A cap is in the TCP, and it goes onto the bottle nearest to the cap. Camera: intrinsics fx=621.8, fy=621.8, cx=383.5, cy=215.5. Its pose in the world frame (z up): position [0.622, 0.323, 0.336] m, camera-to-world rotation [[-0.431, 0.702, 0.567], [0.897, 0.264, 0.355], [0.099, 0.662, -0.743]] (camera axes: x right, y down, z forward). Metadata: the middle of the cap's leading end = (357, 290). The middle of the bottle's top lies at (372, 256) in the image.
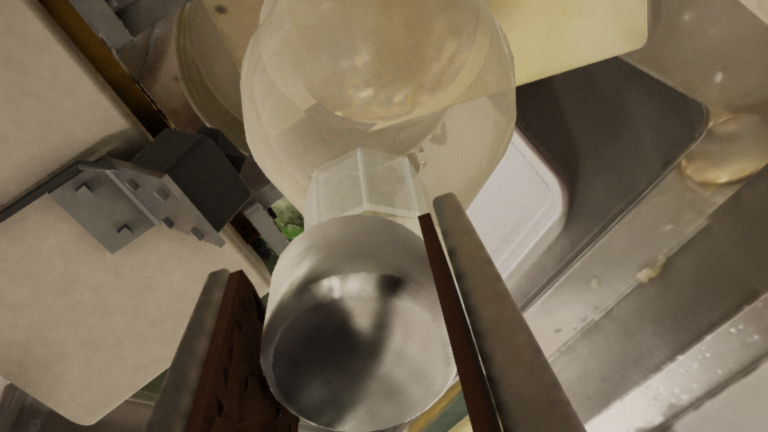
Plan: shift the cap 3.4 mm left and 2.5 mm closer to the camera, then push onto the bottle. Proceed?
No. That move goes the wrong way. Swing the cap's tail end 15 degrees farther from the camera, pivoting on its leading end. Shift the cap 3.4 mm right and 2.5 mm closer to the camera. Then slide it straight on.
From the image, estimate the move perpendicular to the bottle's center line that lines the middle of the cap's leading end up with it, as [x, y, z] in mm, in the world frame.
[-3.8, 1.8, 0.0]
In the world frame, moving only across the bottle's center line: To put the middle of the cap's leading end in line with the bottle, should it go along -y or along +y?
+y
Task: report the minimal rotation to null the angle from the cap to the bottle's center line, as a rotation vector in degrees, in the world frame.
[-8, 13, 0]
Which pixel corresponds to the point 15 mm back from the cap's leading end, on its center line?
(360, 345)
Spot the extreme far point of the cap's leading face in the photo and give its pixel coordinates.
(364, 358)
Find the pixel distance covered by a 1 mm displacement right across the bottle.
5.6
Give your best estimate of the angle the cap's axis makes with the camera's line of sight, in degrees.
33
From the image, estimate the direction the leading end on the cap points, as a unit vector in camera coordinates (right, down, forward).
[-0.07, -0.45, 0.89]
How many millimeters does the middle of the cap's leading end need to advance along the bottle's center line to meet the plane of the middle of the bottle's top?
5.6 mm
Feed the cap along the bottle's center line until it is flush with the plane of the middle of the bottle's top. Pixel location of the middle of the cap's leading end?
(355, 267)
